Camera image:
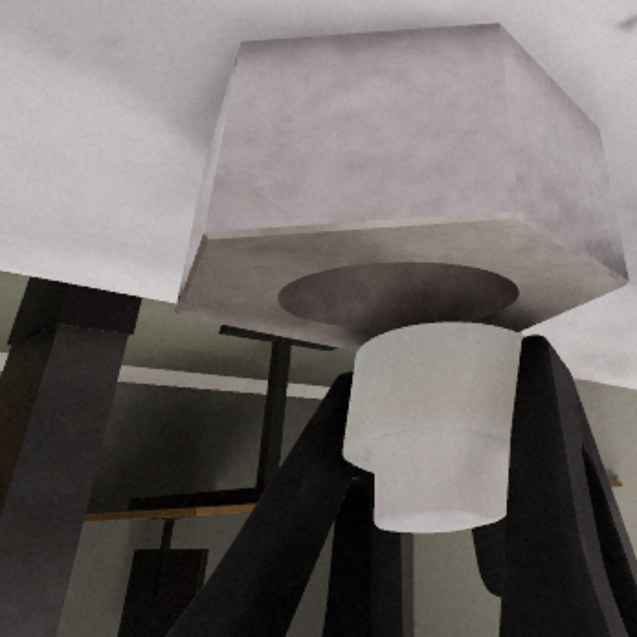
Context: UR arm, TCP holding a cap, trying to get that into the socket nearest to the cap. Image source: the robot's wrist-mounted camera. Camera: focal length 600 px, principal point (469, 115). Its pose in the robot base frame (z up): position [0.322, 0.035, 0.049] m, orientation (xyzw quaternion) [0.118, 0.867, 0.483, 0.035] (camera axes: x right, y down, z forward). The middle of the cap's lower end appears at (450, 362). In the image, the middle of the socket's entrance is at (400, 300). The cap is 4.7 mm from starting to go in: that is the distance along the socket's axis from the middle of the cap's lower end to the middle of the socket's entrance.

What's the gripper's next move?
Tilt the cap's tail end 2° right and 10° away from the camera, pivoting on its leading end. Shift the cap 7 mm left and 21 mm towards the camera. Then guide it straight in.

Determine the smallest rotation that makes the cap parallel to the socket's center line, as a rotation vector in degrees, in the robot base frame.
[-11, 1, 0]

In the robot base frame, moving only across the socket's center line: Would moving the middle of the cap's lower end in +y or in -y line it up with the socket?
-y

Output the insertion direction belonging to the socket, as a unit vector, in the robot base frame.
[0.00, 0.00, -1.00]
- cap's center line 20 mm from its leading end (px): (450, 501)
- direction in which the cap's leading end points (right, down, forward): [-0.02, -0.73, 0.68]
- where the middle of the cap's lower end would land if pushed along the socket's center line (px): (449, 333)
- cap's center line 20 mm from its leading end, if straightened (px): (455, 504)
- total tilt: 11°
